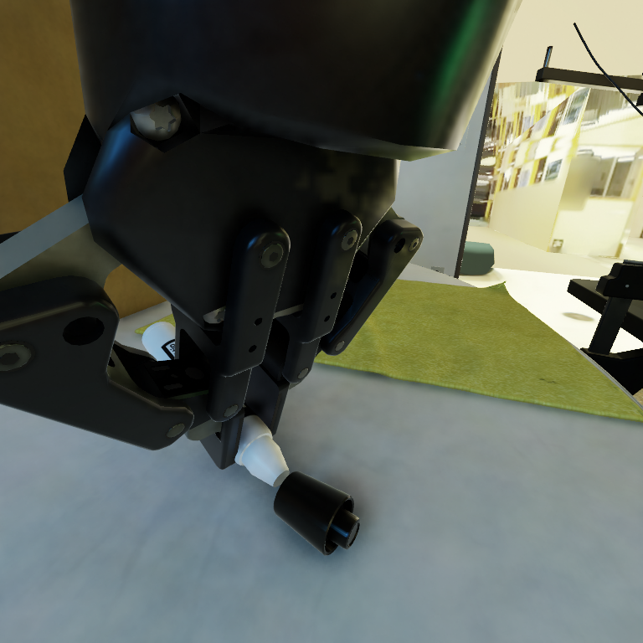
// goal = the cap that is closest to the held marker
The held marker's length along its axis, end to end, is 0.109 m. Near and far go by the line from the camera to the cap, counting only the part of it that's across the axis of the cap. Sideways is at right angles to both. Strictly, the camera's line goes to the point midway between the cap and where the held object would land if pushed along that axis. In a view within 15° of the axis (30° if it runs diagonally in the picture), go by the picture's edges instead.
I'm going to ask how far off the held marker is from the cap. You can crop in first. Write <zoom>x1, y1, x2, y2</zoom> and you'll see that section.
<zoom>220, 410, 340, 530</zoom>
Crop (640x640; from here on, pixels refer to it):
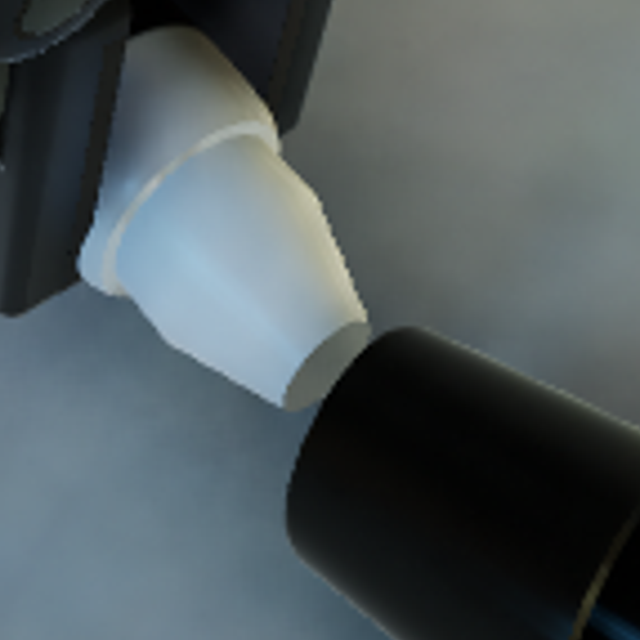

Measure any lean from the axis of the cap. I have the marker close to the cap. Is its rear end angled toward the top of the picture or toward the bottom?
Top

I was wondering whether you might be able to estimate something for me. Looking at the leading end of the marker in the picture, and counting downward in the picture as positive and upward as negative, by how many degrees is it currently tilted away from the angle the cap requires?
+15°

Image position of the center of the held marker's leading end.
(327, 365)

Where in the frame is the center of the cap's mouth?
(362, 439)

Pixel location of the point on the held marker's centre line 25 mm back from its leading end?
(128, 134)

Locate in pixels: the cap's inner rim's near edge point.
(321, 414)

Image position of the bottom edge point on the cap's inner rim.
(305, 545)

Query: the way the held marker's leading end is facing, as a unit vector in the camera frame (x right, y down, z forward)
[0.69, 0.49, -0.54]

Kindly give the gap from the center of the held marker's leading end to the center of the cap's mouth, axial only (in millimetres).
5.5 mm

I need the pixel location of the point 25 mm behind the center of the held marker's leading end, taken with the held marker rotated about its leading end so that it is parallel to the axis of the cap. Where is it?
(86, 216)

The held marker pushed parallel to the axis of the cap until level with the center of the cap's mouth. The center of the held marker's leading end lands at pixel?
(386, 402)
